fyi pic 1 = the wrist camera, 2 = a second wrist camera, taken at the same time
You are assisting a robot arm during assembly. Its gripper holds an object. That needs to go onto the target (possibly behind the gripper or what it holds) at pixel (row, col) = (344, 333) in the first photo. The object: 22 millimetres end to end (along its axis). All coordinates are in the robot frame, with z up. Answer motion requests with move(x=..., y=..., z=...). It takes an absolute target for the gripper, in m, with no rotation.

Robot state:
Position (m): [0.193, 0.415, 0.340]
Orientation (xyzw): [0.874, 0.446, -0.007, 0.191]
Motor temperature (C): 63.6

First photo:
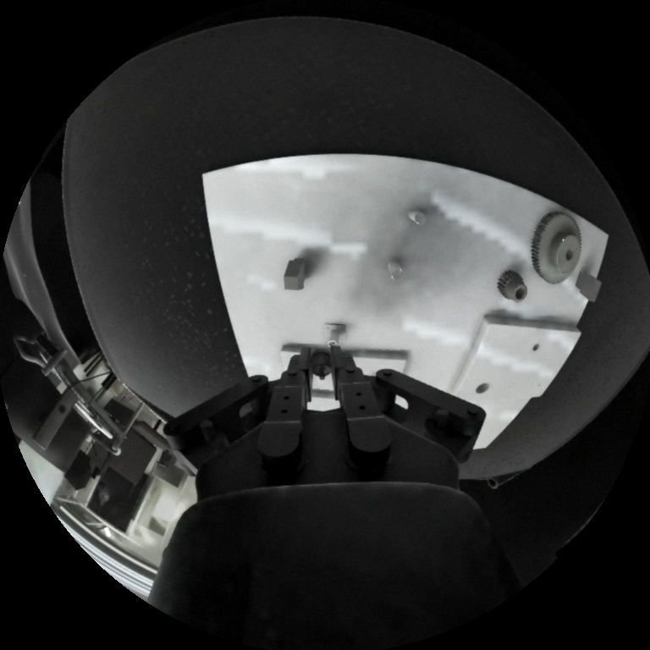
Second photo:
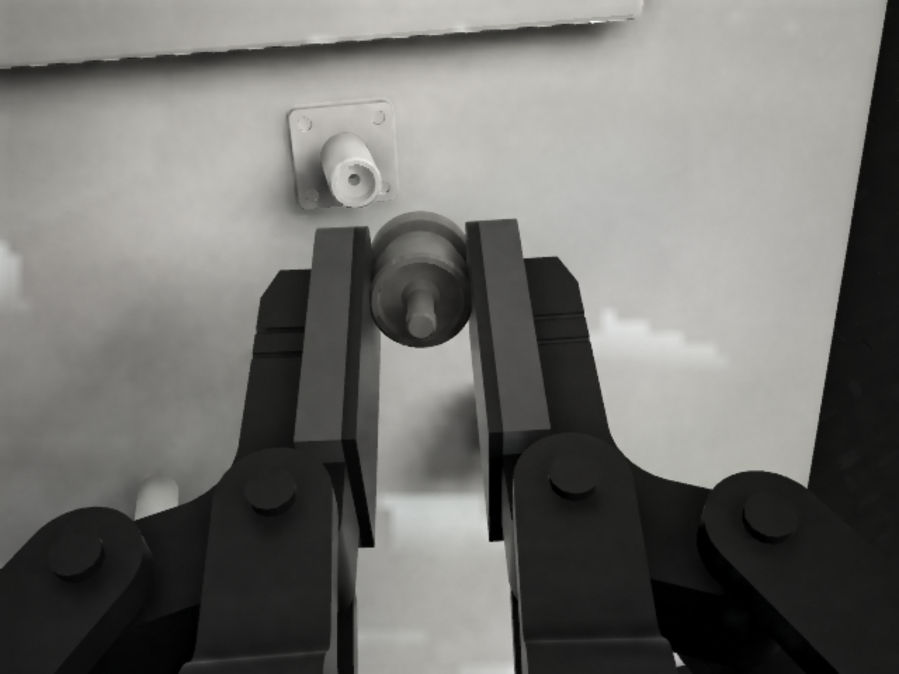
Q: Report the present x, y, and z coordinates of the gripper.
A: [0.193, 0.415, 0.340]
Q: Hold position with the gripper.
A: move(x=0.193, y=0.415, z=0.340)
